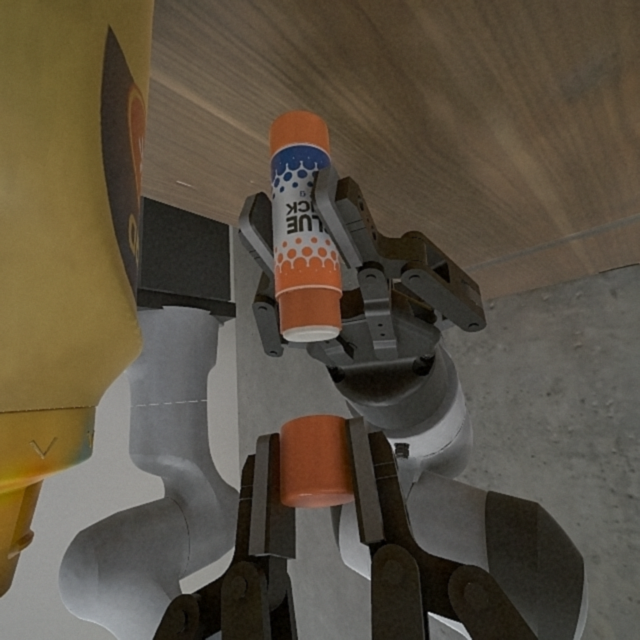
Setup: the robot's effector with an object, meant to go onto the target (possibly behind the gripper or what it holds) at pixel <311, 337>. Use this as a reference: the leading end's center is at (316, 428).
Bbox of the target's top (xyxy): [283, 332, 339, 342]
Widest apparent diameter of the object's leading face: 72 px
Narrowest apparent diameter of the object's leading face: 25 px
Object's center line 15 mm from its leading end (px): (319, 470)
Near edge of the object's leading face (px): (314, 414)
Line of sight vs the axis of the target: 81°
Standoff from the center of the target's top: 35 mm
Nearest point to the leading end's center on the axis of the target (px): (318, 428)
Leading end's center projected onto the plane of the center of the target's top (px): (309, 337)

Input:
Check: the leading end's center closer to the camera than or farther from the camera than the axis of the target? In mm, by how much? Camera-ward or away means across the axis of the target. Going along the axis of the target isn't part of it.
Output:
Hard to tell from this view: somewhere between 3 mm closer and 8 mm farther. I'd look again from closer, or from another side.

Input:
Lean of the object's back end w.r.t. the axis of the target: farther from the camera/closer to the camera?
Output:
Closer
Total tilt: 25°
